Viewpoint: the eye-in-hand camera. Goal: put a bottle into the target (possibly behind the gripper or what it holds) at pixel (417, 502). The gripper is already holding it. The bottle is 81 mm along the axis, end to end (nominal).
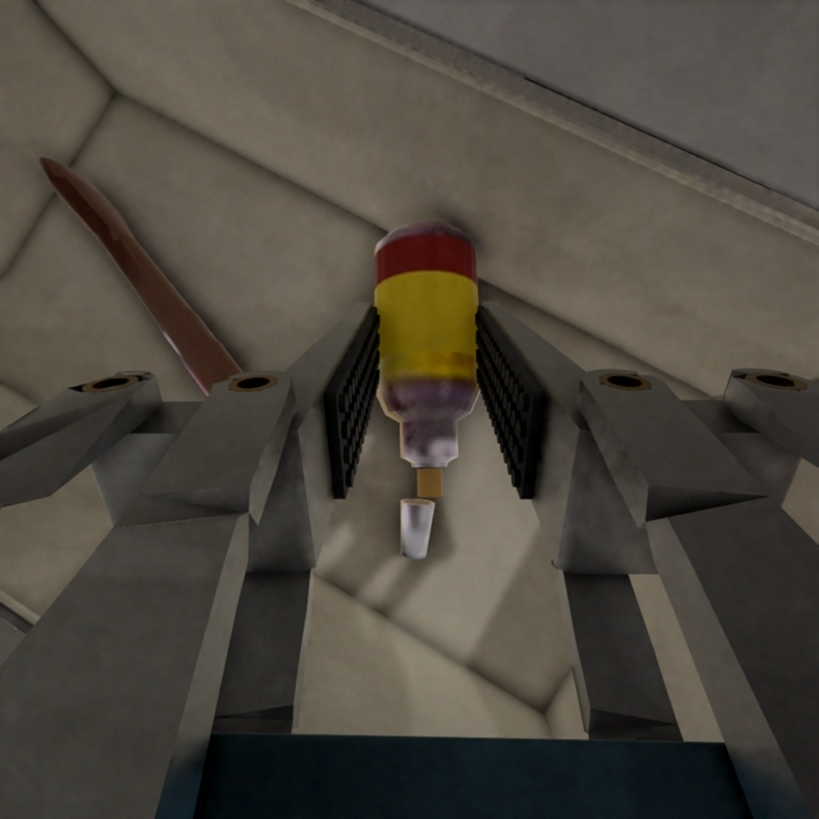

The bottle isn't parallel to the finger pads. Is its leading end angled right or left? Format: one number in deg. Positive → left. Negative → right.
-1
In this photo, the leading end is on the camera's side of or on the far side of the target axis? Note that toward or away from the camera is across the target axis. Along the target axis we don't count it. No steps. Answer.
camera's side
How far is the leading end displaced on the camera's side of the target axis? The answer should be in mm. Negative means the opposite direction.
4.3
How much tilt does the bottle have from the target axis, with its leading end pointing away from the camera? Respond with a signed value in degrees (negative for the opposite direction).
-4
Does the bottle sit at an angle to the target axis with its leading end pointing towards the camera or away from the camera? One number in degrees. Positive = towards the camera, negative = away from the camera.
4
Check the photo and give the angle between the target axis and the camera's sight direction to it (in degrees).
80°
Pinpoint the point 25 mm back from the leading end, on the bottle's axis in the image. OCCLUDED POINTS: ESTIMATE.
[428, 413]
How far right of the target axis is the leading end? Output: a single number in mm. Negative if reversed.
3.6
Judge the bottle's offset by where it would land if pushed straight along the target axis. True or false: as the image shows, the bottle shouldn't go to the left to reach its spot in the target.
False
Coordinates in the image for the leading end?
[430, 496]
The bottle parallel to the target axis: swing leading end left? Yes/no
yes
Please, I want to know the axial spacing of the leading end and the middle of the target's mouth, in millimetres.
2.8 mm
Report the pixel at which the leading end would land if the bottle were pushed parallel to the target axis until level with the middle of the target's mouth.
[429, 505]
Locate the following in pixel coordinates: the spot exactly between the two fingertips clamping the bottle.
[427, 338]
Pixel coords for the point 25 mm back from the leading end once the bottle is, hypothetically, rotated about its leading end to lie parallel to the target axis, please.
[436, 413]
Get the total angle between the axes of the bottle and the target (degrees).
7°
